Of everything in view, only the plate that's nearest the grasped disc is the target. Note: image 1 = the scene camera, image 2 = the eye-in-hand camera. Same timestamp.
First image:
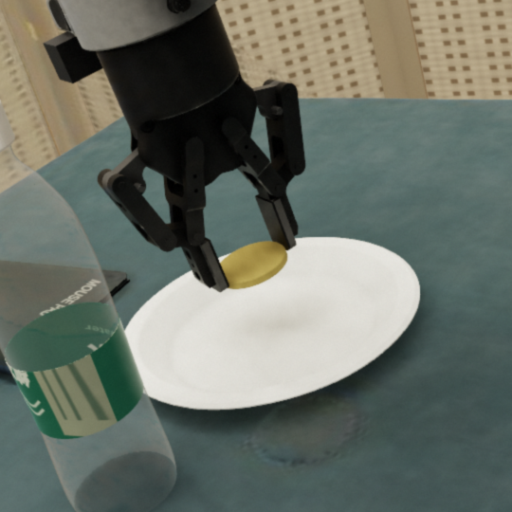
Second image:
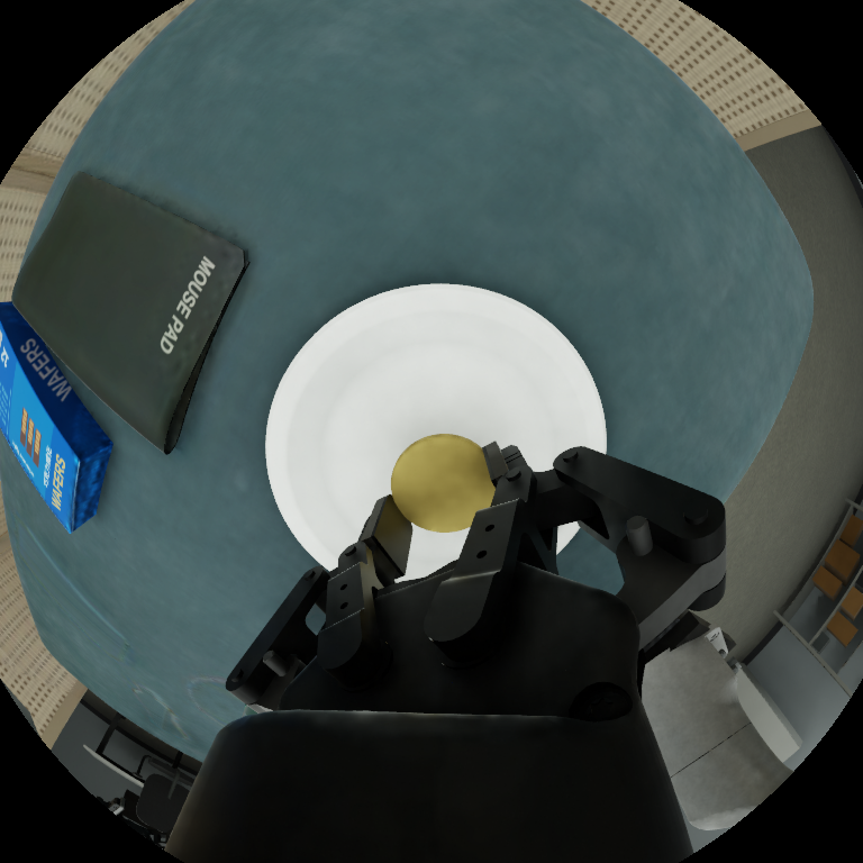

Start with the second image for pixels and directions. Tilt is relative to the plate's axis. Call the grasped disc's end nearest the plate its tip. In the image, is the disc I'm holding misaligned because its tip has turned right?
Yes
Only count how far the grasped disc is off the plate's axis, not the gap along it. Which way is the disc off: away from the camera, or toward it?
toward
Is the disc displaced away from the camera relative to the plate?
No
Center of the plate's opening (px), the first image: (266, 310)
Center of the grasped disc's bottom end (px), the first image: (253, 268)
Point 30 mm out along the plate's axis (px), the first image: (255, 271)
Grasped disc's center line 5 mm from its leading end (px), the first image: (250, 262)
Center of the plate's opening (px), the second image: (442, 474)
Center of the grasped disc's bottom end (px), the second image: (444, 483)
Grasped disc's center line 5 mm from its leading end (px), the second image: (444, 487)
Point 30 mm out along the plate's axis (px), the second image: (447, 500)
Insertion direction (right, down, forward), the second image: [-0.05, -0.29, 0.96]
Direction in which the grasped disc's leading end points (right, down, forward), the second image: [0.05, -0.30, 0.95]
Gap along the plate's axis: 28.3 mm
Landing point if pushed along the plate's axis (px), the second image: (439, 460)
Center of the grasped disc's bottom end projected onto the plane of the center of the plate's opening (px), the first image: (263, 304)
